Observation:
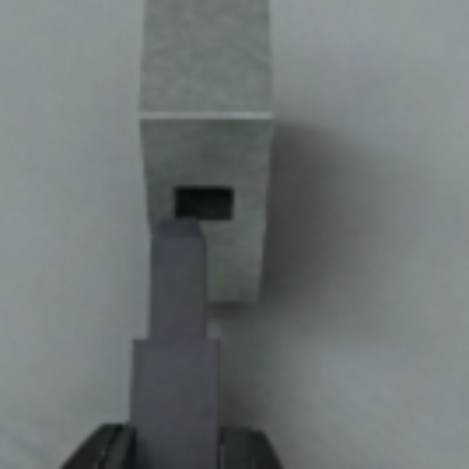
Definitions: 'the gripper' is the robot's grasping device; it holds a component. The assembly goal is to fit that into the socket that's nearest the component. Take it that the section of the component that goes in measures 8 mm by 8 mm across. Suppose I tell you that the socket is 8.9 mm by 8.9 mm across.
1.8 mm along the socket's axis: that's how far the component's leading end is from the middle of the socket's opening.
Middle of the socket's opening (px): (203, 204)
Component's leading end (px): (180, 224)
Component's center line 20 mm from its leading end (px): (178, 352)
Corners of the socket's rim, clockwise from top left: (172, 186), (234, 186), (233, 221), (174, 220)
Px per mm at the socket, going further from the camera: 3.9
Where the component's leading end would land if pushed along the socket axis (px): (180, 215)

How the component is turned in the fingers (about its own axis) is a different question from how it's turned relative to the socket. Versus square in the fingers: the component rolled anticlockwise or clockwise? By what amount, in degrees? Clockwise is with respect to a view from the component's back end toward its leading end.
Anticlockwise, 1°

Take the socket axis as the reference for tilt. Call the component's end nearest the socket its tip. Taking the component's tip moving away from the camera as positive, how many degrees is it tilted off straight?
-8°

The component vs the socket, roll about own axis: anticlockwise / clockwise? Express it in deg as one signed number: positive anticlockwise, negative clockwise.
+1

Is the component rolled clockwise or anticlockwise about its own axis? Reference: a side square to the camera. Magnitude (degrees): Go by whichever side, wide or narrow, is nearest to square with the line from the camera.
Anticlockwise, 3°
